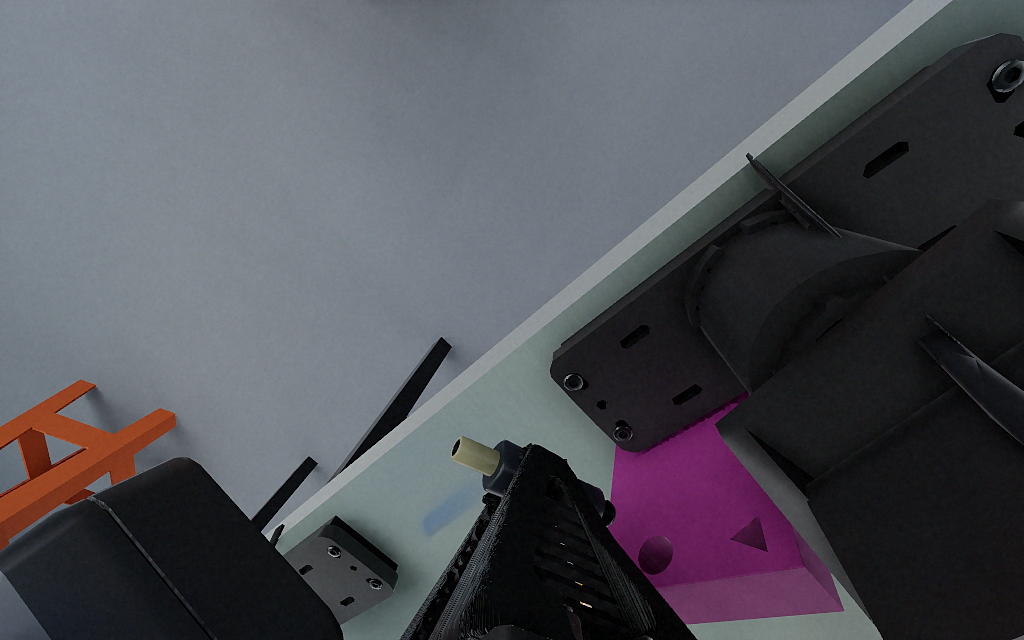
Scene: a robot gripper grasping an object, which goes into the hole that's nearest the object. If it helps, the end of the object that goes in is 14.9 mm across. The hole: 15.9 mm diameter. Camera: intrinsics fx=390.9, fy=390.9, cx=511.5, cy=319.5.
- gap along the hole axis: 28.4 mm
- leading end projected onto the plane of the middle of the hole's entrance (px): (654, 558)
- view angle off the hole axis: 45°
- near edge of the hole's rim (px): (667, 566)
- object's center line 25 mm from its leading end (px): (556, 491)
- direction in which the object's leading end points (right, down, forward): [0.84, 0.47, 0.26]
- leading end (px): (609, 514)
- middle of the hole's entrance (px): (655, 554)
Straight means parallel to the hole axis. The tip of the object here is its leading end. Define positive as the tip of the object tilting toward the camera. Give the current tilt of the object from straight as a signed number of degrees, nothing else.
-2
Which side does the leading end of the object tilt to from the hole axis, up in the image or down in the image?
up
